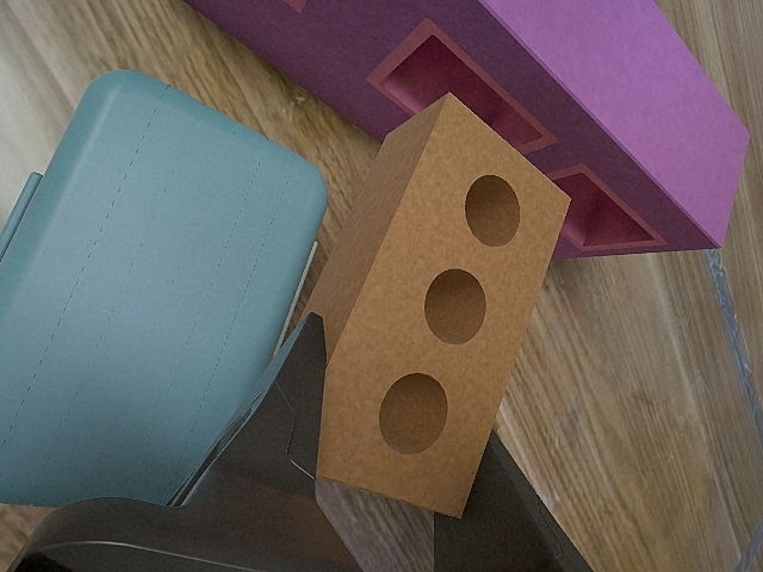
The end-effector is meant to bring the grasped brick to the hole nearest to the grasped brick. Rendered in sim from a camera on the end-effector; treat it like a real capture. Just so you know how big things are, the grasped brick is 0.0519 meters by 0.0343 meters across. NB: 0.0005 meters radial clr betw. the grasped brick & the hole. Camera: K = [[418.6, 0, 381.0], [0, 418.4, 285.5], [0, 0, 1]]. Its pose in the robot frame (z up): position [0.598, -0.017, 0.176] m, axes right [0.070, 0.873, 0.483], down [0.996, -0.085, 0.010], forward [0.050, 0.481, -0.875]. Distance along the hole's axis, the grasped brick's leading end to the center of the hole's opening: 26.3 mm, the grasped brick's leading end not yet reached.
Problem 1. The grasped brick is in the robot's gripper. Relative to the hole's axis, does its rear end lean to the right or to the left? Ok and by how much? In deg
0 degrees
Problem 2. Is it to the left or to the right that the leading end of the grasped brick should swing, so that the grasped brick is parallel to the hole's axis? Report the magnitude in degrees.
0 degrees
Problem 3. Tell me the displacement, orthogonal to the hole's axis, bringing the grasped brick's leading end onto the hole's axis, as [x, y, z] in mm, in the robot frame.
[-2.4, -4.0, -18.0]
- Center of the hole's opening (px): [458, 109]
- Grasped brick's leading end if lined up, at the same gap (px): [432, 170]
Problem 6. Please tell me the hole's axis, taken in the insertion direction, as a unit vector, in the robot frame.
[-0.86, 0.51, 0.00]
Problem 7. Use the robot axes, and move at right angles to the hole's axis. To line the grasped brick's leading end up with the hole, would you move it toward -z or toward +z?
-z
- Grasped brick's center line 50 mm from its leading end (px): [418, 307]
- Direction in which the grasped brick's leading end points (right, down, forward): [0.39, -0.90, 0.21]
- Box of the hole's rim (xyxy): [378, 33, 544, 162]
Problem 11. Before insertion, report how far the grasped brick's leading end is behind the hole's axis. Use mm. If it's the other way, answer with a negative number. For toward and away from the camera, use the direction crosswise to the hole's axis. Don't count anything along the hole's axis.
-13
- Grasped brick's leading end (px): [476, 165]
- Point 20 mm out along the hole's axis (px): [439, 155]
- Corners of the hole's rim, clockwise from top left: [378, 83], [432, 33], [544, 136], [477, 162]
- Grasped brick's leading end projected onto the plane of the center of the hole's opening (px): [503, 98]
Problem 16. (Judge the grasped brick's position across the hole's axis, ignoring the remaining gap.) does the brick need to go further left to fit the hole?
yes
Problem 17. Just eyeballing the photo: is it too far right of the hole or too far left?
It's too far right.
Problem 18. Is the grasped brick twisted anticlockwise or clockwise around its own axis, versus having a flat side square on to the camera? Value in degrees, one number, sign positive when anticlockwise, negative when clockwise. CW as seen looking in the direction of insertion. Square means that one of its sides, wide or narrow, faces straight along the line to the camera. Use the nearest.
-31
